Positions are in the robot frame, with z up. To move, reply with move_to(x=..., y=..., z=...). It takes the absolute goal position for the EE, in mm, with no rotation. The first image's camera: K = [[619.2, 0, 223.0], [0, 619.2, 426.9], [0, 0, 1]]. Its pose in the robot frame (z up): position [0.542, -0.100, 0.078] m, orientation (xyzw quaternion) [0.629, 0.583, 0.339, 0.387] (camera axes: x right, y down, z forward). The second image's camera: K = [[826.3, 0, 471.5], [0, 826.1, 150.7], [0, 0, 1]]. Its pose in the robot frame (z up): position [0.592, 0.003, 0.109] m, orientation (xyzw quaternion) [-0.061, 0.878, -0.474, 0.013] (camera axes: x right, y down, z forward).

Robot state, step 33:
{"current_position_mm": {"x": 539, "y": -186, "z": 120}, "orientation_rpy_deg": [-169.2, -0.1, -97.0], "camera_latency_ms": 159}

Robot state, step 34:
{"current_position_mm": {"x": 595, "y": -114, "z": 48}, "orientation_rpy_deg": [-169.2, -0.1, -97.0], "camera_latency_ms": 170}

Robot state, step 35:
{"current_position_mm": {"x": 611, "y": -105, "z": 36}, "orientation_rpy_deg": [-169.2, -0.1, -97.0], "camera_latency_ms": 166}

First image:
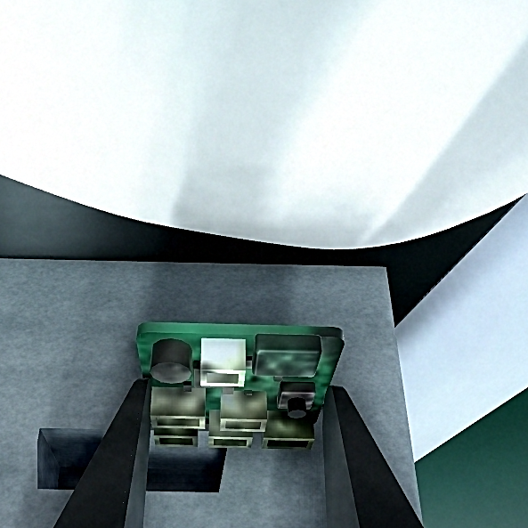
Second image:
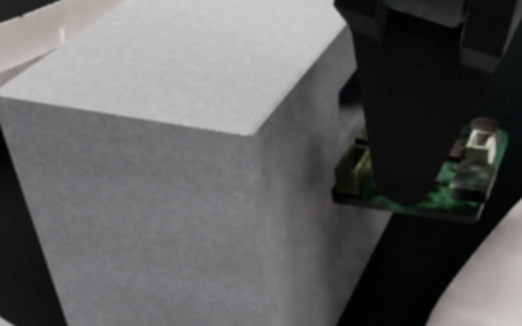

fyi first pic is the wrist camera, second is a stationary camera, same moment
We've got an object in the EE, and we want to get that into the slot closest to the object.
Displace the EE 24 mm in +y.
move_to(x=611, y=-81, z=36)
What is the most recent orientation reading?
[-169.2, -0.1, -97.0]
